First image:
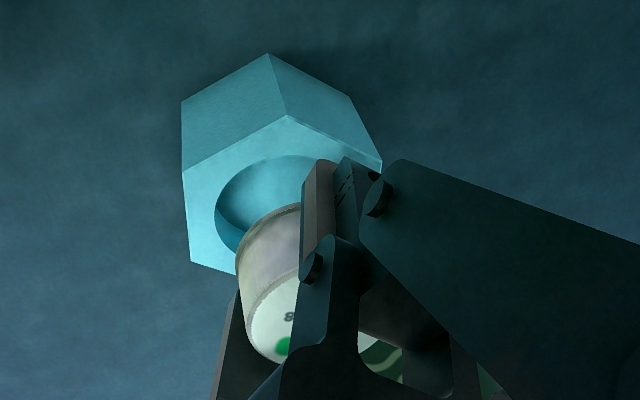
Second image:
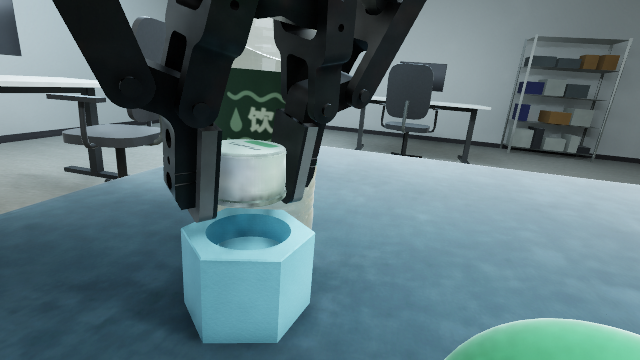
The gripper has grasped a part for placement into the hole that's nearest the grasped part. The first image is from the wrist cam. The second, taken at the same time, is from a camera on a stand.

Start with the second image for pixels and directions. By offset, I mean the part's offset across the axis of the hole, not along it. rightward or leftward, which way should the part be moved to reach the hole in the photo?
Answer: rightward
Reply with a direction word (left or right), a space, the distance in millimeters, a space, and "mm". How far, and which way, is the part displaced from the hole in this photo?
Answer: left 2 mm
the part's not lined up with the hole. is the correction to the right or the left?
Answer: to the right
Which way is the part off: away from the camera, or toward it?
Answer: away
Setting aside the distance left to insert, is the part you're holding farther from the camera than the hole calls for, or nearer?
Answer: Farther
